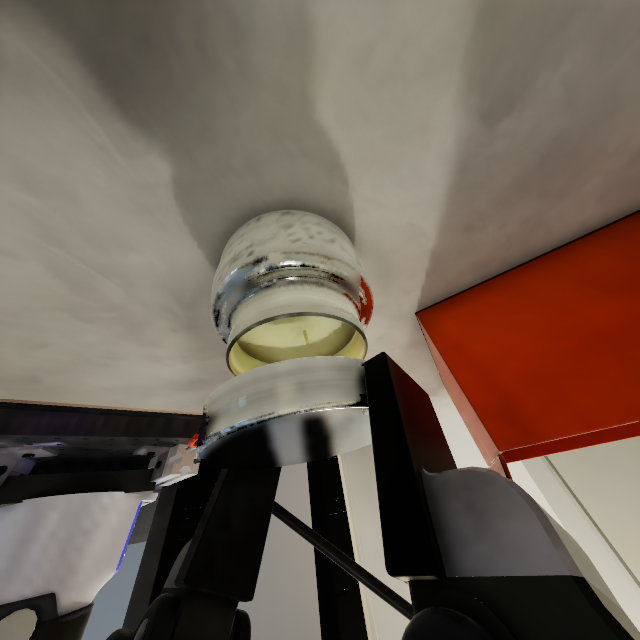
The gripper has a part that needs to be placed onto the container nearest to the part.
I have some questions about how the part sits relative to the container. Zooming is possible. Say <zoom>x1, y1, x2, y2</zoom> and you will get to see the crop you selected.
<zoom>140, 200, 450, 510</zoom>
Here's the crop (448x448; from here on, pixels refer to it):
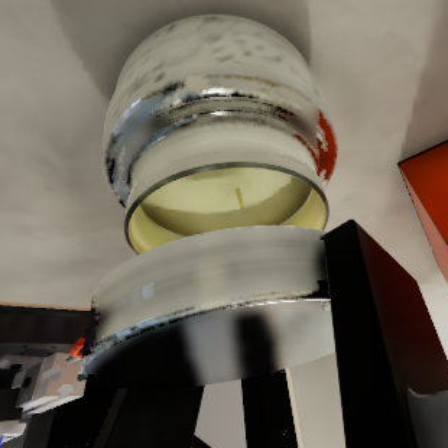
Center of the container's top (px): (231, 234)
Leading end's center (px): (236, 295)
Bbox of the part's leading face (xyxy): [92, 223, 361, 337]
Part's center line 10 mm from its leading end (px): (241, 339)
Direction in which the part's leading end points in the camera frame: [-0.17, -0.73, 0.66]
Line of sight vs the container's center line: 59 degrees
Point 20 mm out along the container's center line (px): (238, 303)
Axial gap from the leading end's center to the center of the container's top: 18.9 mm
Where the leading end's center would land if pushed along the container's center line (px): (230, 229)
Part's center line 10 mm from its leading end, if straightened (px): (240, 340)
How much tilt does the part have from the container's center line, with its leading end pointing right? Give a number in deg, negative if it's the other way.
-2
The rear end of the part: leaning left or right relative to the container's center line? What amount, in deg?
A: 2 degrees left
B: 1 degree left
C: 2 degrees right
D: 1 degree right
C
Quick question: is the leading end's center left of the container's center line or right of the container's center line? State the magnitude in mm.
0.3 mm left
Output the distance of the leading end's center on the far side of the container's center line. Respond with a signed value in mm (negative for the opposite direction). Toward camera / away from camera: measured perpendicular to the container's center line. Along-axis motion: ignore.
-2.4
